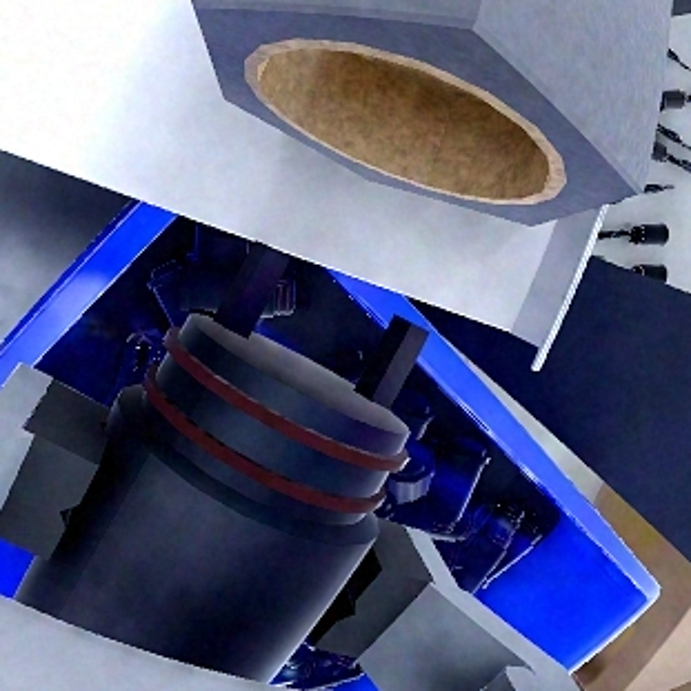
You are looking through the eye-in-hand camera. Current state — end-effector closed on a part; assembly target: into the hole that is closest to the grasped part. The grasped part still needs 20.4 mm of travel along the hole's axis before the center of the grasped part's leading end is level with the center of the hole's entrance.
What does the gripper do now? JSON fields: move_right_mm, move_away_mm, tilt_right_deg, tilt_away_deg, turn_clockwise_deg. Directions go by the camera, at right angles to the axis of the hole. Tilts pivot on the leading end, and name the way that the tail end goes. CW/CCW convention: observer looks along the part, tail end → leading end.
{"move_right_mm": -0.4, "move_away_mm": -7.6, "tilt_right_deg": 5, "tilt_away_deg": 0, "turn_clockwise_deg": 0}
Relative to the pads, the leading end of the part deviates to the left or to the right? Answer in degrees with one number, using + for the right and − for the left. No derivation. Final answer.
0.6
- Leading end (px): (344, 287)
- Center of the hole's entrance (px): (400, 134)
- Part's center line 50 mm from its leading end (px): (176, 578)
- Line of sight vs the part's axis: 87.1°
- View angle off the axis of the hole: 71.1°
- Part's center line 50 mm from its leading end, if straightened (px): (203, 591)
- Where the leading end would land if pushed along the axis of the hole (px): (397, 151)
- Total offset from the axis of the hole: 7.6 mm
